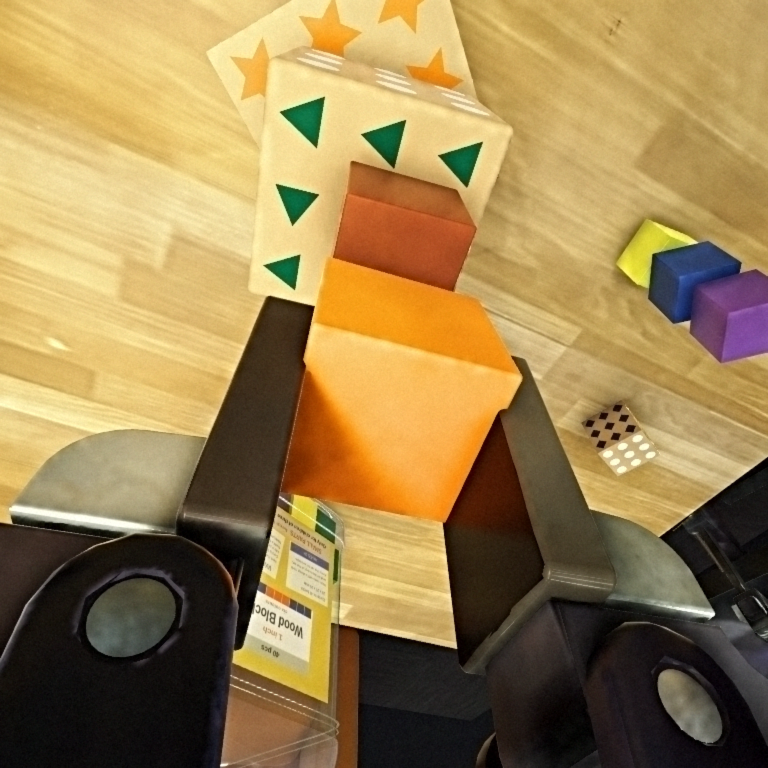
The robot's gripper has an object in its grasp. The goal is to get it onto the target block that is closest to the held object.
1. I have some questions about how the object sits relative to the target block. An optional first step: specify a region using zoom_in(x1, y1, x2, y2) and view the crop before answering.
zoom_in(210, 140, 660, 590)
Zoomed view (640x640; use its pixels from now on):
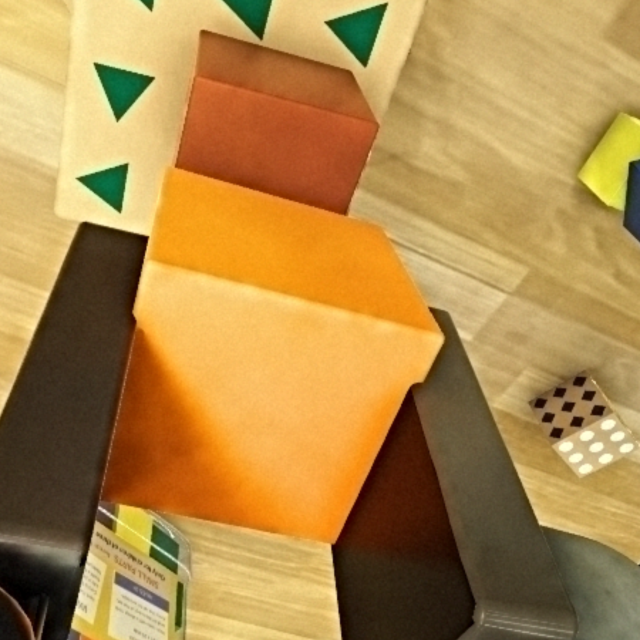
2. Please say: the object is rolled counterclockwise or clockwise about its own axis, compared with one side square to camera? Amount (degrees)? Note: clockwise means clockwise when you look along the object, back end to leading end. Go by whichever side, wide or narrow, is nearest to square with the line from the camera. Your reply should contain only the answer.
clockwise, 21°
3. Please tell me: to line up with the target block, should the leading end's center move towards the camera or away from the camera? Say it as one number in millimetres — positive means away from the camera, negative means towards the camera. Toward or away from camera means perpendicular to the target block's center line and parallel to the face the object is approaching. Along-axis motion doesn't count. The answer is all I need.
-4.0
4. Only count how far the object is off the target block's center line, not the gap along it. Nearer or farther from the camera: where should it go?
nearer
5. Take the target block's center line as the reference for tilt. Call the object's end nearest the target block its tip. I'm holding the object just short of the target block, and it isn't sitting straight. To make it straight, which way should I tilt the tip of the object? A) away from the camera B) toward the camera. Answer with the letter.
B
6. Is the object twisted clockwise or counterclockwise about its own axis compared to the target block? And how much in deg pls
clockwise, 2°
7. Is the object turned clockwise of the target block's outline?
Yes.
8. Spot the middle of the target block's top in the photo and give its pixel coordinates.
[264, 186]
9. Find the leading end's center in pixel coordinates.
[245, 294]
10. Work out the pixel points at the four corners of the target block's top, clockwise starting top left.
[193, 73], [382, 123], [322, 278], [158, 242]
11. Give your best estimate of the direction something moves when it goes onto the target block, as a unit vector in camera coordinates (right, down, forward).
[-0.03, -0.60, 0.80]
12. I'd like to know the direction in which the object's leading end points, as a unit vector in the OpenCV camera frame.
[-0.04, -0.52, 0.85]
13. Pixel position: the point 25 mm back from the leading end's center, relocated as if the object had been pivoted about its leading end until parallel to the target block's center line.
[251, 444]
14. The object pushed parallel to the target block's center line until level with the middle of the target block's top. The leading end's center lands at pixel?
[241, 214]
